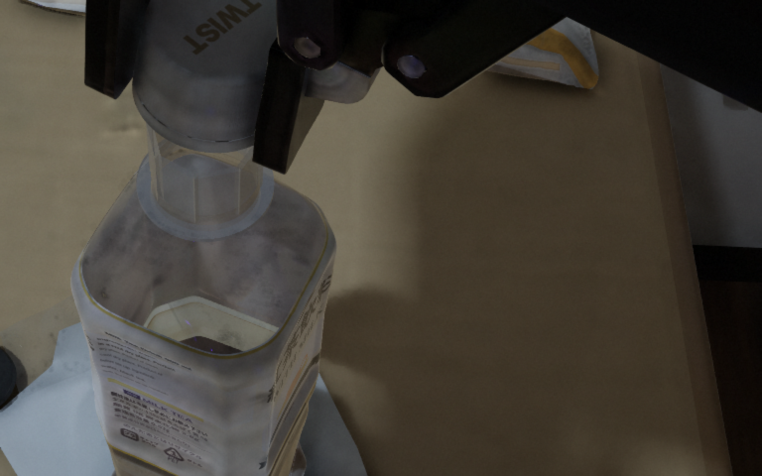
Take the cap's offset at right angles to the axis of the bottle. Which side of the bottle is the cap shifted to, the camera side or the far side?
The camera side, 6.4 mm.
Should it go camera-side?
No.
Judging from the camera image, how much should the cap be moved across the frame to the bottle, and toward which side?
1.0 mm toward the left
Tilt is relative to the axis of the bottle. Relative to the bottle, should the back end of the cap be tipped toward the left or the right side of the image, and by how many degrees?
Toward the left side, 6 degrees
